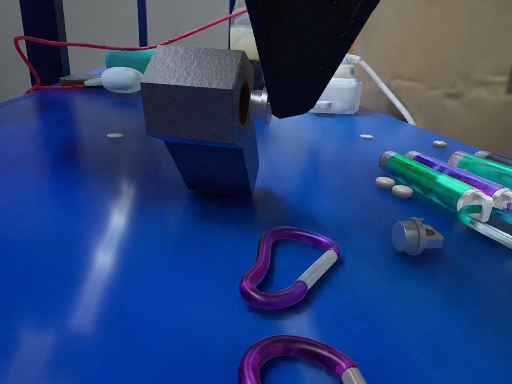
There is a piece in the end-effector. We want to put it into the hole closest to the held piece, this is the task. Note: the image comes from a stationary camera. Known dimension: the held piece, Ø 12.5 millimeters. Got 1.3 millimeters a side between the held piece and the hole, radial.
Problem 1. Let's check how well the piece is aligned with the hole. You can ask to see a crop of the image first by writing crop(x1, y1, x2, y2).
crop(200, 70, 300, 170)
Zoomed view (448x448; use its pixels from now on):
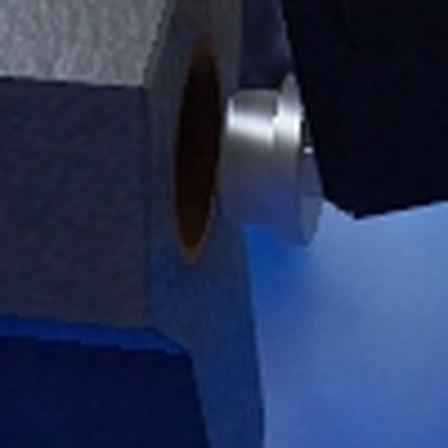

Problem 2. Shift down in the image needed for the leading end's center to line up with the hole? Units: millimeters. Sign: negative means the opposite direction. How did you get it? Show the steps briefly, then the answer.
Leading end at x=232, y=157, hole at x=198, y=150
Gap along the axis ≈ 3.0 mm
Pushed straight in, it lands at x=193, y=154
Its miss has a component of 4.5 px down in the image
Scale that way ≈ 13.39 px/mm
Offset = 4.5 / 13.39 = 0.3 mm
So: -0.3

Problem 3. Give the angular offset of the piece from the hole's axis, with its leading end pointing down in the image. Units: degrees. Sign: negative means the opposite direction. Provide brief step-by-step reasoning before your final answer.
Leading end at x=232, y=157
10 mm back along its center line: x=363, y=164
If it were straight, that would be at x=363, y=168
The difference has a component of 4.0 px up in the image
At about 13.7 px/mm, that's 4.0 / 13.7 = 0.3 mm
Its back end leans asin(0.3 / 10) = 2° that way, so its leading end points down in the image
So: 2
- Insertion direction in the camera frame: [-0.98, -0.12, 0.16]
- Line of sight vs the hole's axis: 78 degrees
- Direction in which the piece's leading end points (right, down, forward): [-0.98, -0.09, 0.18]
